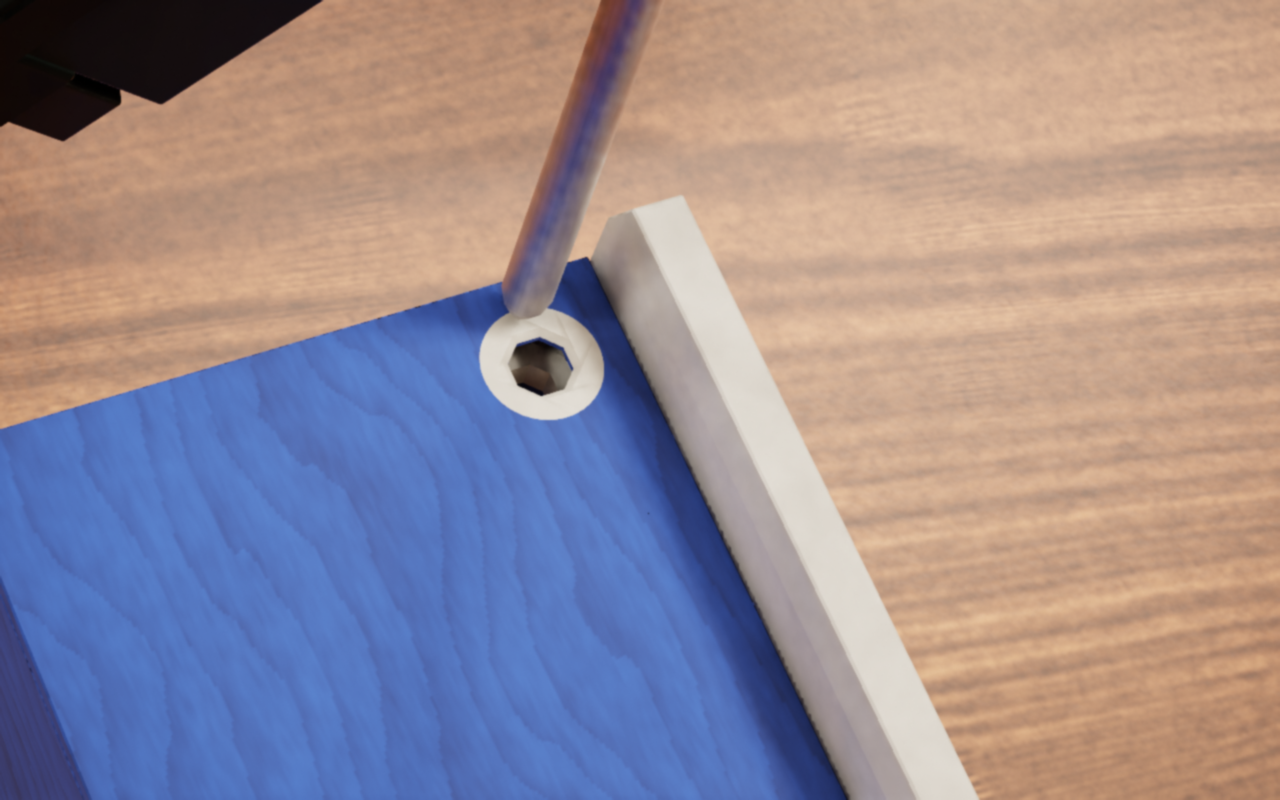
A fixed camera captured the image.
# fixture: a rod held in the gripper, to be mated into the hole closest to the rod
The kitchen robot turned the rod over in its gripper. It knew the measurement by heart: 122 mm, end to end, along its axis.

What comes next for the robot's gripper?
Move the rod 5.6 mm right and 5.9 mm toward the camera. Then push it straight in.
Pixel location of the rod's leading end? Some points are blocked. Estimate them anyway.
(520, 310)
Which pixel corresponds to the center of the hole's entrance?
(542, 363)
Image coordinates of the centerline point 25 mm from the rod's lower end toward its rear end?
(552, 224)
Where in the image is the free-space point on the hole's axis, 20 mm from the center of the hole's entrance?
(570, 296)
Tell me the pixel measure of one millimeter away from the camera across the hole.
6.1
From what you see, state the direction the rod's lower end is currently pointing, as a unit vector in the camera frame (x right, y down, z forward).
[-0.20, 0.45, 0.87]
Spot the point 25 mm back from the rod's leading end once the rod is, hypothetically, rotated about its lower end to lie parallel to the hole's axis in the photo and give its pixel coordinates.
(556, 224)
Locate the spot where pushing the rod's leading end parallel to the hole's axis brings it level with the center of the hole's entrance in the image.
(519, 315)
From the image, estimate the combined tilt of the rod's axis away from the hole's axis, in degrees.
1
